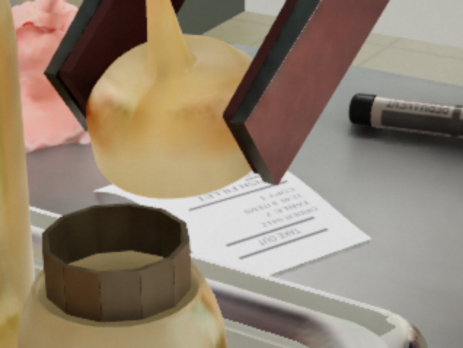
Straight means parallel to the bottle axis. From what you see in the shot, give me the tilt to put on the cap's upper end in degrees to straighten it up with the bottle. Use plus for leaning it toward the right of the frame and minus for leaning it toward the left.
8°

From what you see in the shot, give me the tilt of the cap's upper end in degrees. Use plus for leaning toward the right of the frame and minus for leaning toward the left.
-8°

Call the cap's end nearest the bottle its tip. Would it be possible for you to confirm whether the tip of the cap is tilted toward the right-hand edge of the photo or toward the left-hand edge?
It is tilted toward the right-hand edge.

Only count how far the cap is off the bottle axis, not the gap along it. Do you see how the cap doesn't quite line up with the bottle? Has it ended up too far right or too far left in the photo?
It's ended up too far right.

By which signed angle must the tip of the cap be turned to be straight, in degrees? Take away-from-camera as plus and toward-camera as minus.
-13°

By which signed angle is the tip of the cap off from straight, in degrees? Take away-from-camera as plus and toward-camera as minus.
+13°
